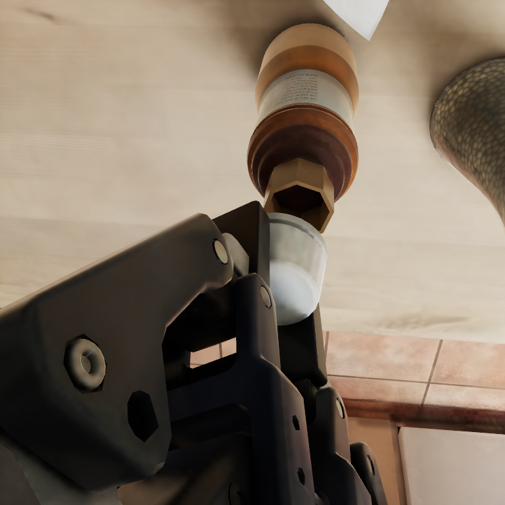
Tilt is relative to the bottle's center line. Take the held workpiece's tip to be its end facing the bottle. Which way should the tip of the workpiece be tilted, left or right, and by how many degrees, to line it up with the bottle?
Left, 3 degrees
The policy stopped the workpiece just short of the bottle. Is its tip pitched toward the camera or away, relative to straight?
Its tip is pitched toward the camera.
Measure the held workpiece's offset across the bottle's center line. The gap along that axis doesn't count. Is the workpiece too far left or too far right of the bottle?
left
